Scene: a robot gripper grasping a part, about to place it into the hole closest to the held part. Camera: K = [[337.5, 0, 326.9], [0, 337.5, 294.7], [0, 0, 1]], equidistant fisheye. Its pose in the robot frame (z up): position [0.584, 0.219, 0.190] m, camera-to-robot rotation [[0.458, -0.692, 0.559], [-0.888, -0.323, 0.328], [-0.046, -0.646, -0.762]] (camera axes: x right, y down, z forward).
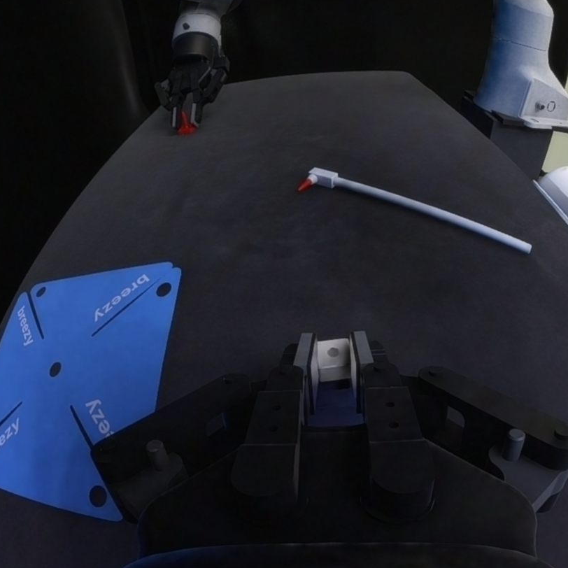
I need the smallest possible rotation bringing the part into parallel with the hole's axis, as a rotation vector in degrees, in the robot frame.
[4, -7, 0]
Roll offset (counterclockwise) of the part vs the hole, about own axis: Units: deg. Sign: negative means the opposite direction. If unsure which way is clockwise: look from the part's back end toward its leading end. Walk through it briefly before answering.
Across its leading end, its midline runs from [317, 369] to [350, 364]
Matched to the hole, that would run from [317, 367] to [350, 366]
So it's rolled about 5° counterclockwise
Answer: 5
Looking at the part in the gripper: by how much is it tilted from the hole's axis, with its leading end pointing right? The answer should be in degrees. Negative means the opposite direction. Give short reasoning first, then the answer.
Leading end at [334, 367]
10 mm back along its center line: [333, 354]
If it were straight, that would be at [333, 357]
The difference has a component of 0.1 px left
At about 2.1 px/mm, that's 0.1 / 2.1 = 0.0 mm
Its back end leans asin(0.0 / 10) = 0° that way
Answer: 0
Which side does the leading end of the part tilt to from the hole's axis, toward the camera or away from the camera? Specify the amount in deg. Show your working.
If it were straight, the part would be seen about 28° from end-on
It's seen about 36° from end-on
Its back end leans 36 - 28 = 8° away from the camera, so its leading end points toward the camera
Answer: toward, 8°
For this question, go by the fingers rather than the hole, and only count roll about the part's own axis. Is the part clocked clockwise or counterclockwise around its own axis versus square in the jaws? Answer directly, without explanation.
counterclockwise
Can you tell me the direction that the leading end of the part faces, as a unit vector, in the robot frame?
[-0.12, -0.07, -0.99]
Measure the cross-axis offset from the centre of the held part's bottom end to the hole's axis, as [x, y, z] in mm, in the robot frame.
[-3.1, 0.0, 0.0]
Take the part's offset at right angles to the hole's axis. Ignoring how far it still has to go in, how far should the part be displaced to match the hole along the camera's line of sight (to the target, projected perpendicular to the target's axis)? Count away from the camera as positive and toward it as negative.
-2.7 mm
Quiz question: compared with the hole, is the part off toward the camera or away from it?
Away from it
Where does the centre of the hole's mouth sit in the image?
[331, 374]
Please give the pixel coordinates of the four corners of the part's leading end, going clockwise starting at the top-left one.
[316, 356], [348, 352], [353, 378], [319, 382]
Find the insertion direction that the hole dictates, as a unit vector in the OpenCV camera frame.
[0.05, 0.65, 0.76]
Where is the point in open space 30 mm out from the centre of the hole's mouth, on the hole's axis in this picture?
[329, 342]
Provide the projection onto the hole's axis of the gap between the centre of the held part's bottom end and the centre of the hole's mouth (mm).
2.4 mm
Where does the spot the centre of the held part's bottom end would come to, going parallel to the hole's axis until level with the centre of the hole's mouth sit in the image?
[334, 369]
